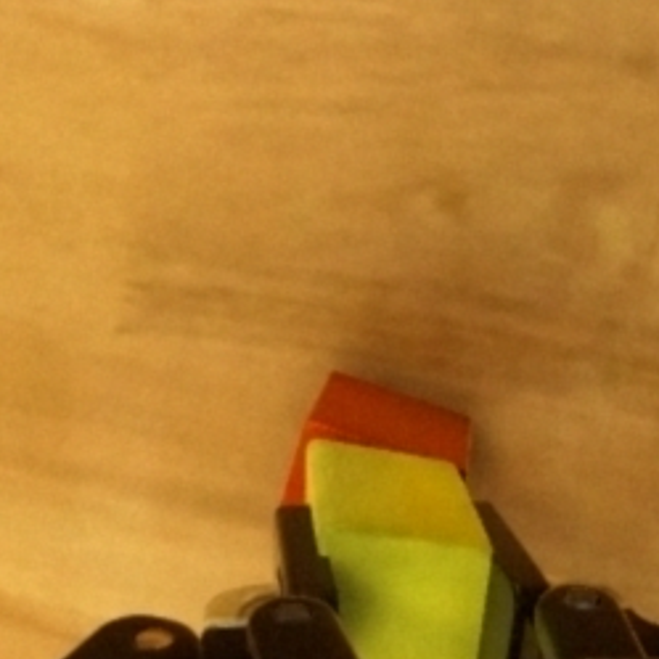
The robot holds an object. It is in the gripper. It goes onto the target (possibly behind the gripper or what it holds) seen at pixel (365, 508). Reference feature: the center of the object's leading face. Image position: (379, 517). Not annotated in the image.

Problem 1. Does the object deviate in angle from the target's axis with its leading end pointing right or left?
Left
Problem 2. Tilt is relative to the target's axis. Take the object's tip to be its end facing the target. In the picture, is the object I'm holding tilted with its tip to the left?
Yes
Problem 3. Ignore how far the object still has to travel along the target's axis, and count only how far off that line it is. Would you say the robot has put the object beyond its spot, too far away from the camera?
No
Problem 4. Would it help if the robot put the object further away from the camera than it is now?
Yes
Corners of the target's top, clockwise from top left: (306, 415), (470, 472), (420, 595), (267, 541)
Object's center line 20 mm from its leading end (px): (394, 572)
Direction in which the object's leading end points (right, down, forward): [0.02, -0.47, 0.88]
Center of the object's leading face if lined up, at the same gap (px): (361, 522)
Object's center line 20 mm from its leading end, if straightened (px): (366, 567)
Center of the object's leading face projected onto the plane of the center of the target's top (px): (382, 504)
